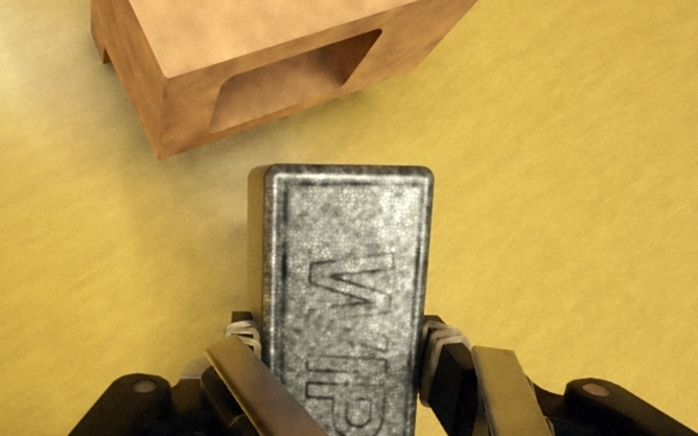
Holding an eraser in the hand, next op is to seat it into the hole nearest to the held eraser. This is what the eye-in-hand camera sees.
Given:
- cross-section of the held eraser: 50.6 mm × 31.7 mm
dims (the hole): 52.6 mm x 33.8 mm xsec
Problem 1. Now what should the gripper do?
Tilt the eraser's tail end 28° right and 9° towards the camera, pivoting on its leading end. Turn it 6° clockwise, as seen from its tail end. Shift the eraser 1.7 mm left. Then slide it straight in.
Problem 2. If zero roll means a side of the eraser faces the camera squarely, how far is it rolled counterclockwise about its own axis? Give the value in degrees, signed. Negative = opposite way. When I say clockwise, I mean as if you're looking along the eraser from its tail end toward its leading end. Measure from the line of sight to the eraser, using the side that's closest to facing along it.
-20
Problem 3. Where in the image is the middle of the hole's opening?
(291, 83)
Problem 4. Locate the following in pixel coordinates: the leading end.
(336, 165)
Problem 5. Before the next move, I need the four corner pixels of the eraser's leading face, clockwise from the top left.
(249, 165), (269, 162), (435, 164), (389, 167)
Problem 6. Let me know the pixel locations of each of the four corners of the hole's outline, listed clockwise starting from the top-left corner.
(222, 78), (387, 25), (342, 87), (205, 135)
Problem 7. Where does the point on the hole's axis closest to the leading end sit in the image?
(331, 167)
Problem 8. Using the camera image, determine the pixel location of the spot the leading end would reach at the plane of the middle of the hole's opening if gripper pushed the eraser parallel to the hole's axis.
(296, 81)
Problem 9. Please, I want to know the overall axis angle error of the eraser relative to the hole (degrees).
29
